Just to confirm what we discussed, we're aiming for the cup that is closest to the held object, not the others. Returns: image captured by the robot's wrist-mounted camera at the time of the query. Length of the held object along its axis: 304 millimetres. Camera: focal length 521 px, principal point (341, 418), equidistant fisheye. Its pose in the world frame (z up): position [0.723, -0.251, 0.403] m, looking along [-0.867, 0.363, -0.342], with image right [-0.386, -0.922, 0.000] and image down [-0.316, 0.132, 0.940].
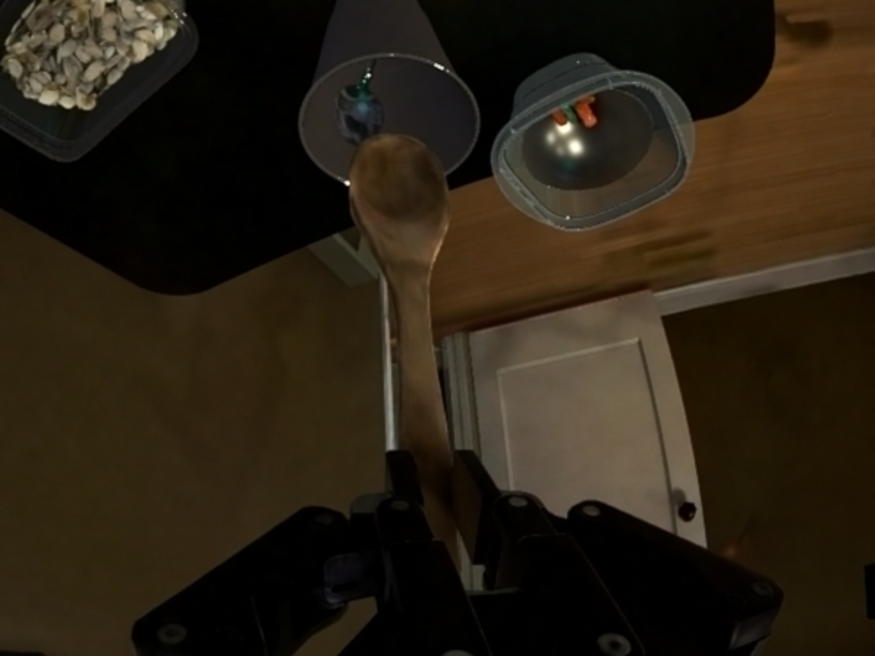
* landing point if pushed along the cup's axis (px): (391, 124)
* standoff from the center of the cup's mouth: 12.3 mm
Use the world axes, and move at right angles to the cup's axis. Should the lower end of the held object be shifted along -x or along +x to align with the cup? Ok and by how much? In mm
4.0 mm -x
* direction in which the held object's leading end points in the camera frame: [-0.01, -0.93, 0.38]
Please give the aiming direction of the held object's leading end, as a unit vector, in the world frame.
[-0.03, 0.02, -1.00]
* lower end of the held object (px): (392, 137)
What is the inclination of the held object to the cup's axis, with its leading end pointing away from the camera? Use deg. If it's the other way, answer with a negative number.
2
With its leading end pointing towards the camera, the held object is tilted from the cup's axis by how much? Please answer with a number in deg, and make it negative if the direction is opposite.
-2
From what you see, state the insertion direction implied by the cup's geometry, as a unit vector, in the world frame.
[0.00, 0.00, -1.00]
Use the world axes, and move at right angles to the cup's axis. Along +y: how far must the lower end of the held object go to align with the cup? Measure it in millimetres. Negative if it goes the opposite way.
2.1
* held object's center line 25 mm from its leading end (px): (396, 168)
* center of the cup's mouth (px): (390, 130)
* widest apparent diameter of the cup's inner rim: 175 px
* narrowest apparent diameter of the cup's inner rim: 131 px
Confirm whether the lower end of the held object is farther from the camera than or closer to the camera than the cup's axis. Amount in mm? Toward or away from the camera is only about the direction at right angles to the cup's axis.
4.4 mm closer
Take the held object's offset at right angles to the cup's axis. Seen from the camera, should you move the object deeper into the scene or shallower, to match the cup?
Deeper
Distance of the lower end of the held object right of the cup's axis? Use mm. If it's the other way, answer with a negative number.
1.0
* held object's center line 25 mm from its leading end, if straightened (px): (395, 169)
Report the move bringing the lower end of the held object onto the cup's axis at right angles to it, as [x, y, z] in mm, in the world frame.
[-4.0, 2.1, 0.0]
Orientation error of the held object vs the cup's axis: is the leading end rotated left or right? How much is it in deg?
1° left
